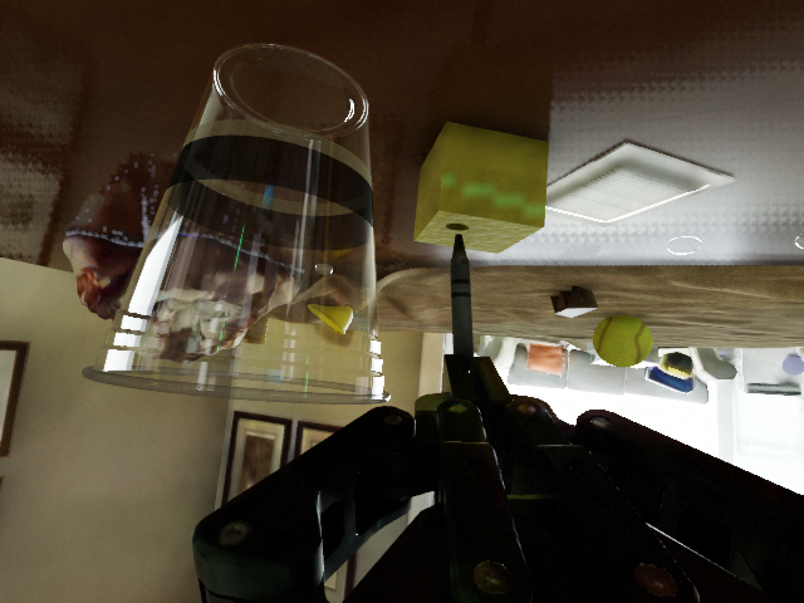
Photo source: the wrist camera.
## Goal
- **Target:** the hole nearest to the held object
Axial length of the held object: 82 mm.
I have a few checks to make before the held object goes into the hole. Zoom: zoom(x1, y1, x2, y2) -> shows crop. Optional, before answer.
zoom(380, 190, 510, 320)
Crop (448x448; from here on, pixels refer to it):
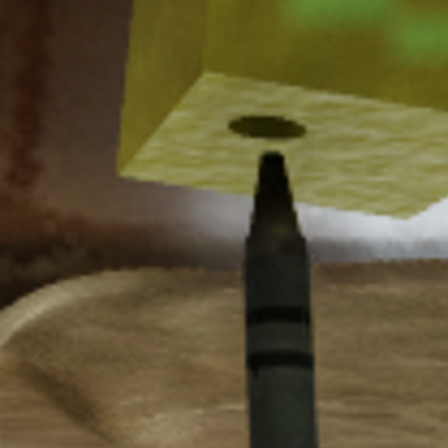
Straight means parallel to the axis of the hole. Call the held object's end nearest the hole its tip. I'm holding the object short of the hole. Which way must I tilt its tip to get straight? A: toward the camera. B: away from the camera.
A
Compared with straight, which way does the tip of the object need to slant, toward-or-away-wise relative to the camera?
Toward the camera
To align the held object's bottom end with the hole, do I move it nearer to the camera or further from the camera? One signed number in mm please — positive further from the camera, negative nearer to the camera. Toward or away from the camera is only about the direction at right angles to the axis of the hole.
-2
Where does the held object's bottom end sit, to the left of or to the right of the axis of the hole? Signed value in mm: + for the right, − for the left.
+1
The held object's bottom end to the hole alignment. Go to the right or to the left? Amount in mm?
1 mm left
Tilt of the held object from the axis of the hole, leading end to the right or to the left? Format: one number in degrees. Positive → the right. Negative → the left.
-6
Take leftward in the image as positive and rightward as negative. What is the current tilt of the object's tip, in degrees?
6°
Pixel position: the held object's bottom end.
(271, 151)
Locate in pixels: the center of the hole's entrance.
(267, 128)
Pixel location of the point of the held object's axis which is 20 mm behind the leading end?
(277, 301)
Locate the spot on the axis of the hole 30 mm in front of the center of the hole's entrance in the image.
(247, 366)
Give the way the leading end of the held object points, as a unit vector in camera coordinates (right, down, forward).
[0.00, -0.95, 0.30]
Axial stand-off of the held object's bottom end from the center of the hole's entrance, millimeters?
2 mm
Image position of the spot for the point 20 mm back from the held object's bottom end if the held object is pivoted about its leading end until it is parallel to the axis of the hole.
(258, 308)
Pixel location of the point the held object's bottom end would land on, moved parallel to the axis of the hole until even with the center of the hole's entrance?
(273, 133)
